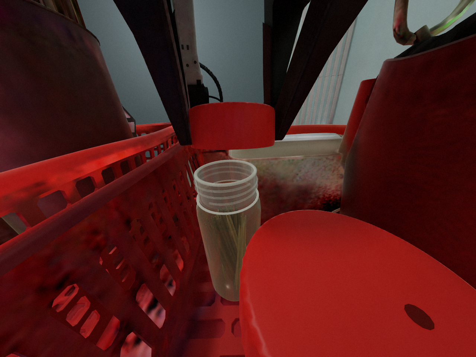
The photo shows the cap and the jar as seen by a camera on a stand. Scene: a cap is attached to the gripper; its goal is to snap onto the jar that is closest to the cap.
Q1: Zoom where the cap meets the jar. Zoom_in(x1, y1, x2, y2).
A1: zoom_in(150, 70, 280, 200)
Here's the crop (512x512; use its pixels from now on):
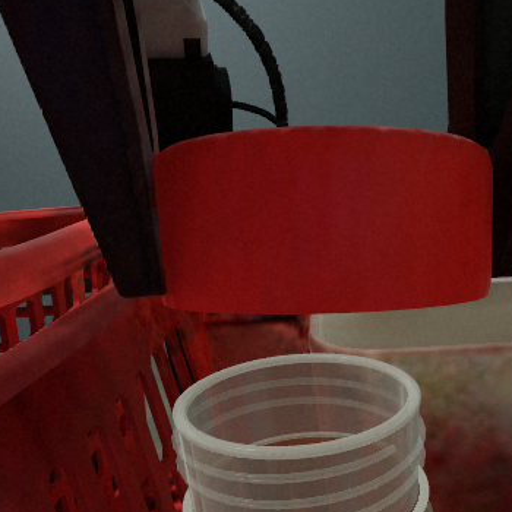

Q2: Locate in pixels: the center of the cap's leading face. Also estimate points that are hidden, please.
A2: (326, 294)

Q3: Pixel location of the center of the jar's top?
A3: (297, 391)

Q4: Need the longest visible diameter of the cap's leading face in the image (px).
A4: 329 px

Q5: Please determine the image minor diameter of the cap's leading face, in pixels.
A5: 30 px

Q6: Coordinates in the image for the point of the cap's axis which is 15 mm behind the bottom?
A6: (322, 173)

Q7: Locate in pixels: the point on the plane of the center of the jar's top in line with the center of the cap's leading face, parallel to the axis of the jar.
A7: (332, 382)

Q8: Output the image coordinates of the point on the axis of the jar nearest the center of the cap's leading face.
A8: (289, 301)

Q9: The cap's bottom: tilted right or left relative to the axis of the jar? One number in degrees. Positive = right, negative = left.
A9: -2

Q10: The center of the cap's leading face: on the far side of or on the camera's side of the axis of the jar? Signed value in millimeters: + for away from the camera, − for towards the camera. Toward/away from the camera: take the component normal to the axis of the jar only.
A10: 2.7

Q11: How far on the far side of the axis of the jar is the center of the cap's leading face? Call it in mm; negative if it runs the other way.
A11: 2.7

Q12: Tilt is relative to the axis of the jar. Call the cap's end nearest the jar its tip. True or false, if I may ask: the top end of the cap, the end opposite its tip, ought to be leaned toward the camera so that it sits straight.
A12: True
